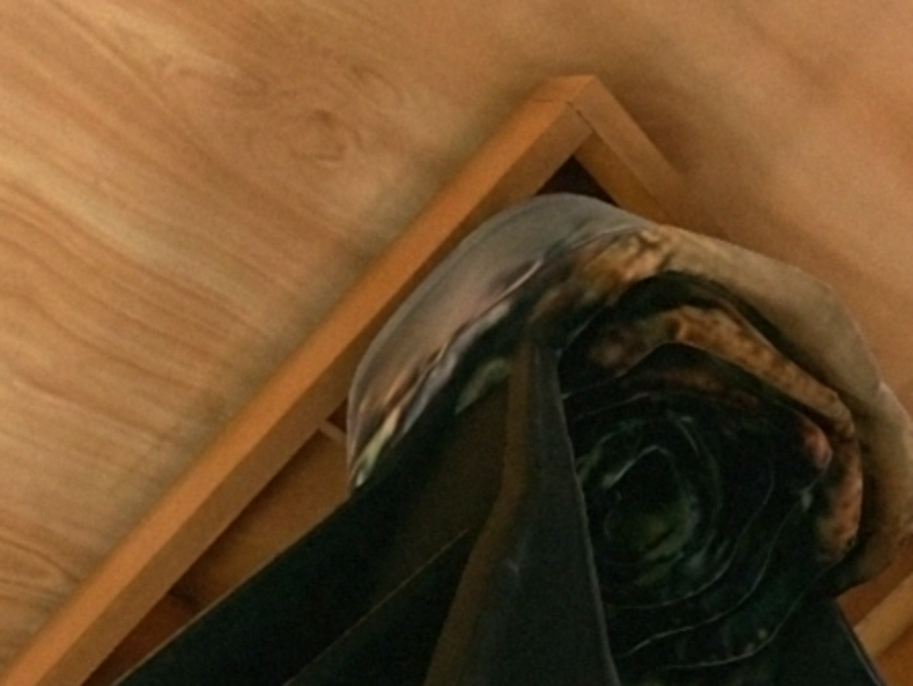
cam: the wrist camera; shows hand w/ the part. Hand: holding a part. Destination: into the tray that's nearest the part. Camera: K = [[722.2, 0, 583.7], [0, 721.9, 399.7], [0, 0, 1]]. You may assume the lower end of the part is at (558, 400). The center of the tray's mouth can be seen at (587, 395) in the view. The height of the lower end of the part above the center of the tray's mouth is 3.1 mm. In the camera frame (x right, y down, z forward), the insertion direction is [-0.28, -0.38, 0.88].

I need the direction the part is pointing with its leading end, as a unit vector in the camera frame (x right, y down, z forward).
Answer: [-0.29, -0.36, 0.89]

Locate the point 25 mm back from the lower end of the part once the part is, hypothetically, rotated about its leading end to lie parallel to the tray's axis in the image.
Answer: (591, 449)

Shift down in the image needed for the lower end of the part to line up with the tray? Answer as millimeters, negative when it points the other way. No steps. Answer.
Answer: 1.0

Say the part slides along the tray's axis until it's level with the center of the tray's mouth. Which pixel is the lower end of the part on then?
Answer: (555, 395)

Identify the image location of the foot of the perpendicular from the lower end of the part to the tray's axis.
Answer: (591, 400)

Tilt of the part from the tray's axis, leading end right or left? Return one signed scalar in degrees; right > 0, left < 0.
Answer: 0

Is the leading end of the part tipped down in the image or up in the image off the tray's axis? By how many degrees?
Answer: 1 deg down

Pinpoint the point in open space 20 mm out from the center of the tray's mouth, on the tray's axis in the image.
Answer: (615, 431)

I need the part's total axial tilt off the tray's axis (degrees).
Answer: 1
